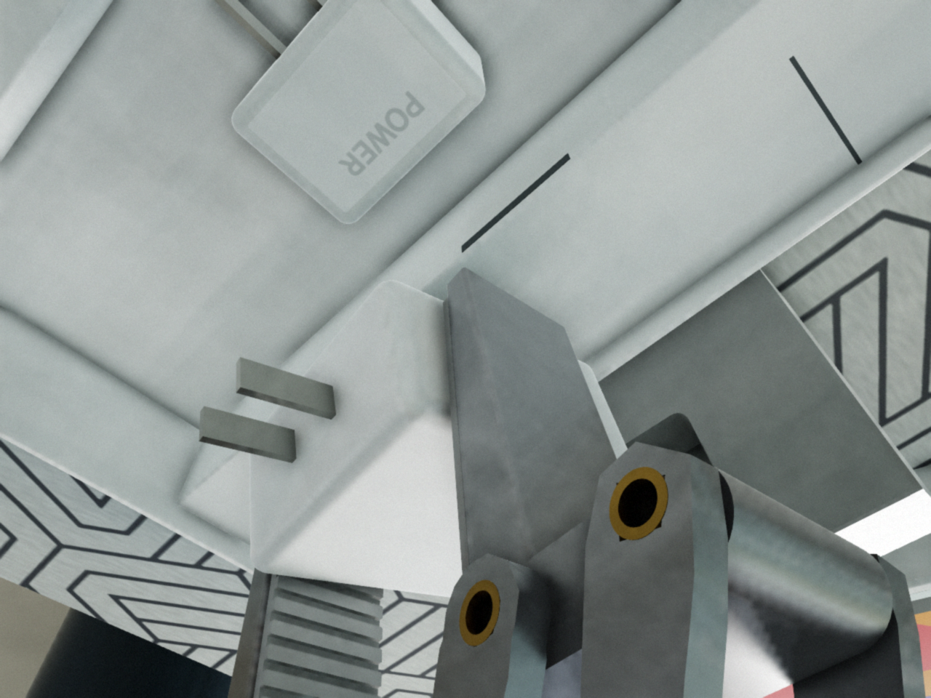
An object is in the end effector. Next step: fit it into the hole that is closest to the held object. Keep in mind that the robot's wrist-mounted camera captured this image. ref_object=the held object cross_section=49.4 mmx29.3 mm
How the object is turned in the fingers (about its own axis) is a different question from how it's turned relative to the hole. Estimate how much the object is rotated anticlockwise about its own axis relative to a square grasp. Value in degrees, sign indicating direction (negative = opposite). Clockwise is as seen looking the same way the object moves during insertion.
+1
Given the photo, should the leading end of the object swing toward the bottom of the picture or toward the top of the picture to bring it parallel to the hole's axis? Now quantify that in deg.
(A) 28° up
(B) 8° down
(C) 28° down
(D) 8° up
B
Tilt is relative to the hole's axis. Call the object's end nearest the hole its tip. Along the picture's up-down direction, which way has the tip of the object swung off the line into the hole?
Upward
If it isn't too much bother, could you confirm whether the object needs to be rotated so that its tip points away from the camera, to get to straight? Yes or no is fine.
Yes
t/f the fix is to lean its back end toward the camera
true
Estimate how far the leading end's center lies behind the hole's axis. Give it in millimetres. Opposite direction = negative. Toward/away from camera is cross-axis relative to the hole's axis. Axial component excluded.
-4.3
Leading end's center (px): x=534, y=485
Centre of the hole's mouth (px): x=616, y=521
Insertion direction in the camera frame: [0.66, 0.42, 0.62]
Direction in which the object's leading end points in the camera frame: [0.76, 0.30, 0.57]
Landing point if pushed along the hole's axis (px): x=627, y=532
